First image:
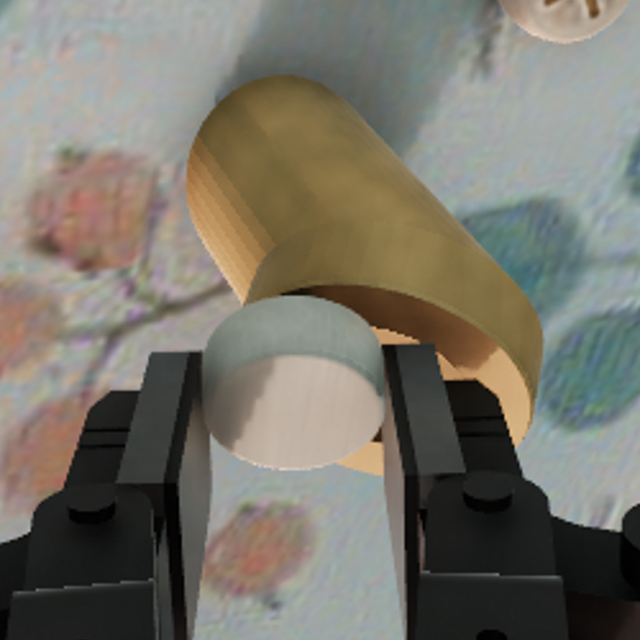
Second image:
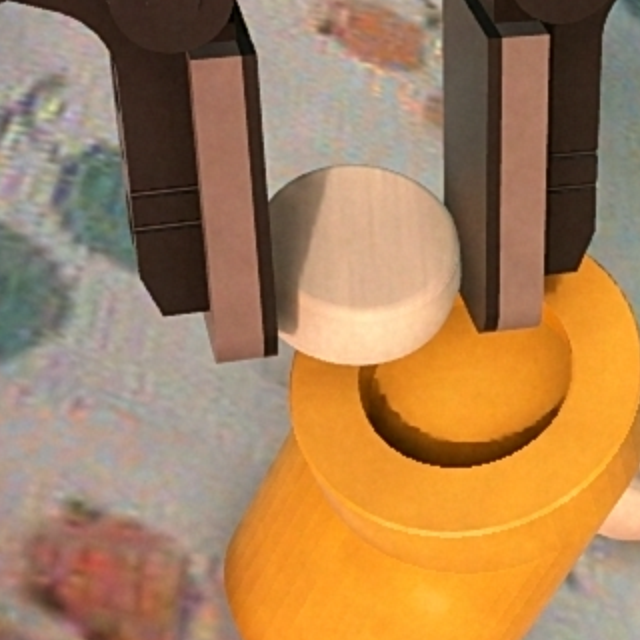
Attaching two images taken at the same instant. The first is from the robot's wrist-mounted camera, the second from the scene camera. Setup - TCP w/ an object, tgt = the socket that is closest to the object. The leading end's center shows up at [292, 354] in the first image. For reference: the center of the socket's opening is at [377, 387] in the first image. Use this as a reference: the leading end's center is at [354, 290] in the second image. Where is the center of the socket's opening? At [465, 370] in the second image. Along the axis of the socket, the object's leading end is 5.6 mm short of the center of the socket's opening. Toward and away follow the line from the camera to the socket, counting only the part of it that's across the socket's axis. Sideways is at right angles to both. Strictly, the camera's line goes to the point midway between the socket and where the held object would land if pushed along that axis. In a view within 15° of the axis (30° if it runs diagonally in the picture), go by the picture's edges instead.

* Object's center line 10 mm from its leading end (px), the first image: [294, 414]
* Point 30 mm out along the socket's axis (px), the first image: [326, 581]
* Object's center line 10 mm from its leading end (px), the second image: [358, 236]
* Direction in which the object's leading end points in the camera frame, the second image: [-0.18, 0.60, 0.78]
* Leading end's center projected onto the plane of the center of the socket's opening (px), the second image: [364, 313]
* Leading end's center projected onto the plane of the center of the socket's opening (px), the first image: [303, 321]

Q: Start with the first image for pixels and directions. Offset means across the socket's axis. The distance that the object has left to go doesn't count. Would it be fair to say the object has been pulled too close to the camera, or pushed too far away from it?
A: pulled

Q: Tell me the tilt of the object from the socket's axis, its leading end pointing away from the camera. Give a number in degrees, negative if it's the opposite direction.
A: 7

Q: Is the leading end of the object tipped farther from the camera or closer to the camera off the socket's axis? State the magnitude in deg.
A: Farther, 7°

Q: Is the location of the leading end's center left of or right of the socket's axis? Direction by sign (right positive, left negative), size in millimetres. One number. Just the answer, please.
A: -12.1

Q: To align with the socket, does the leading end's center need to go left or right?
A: Right
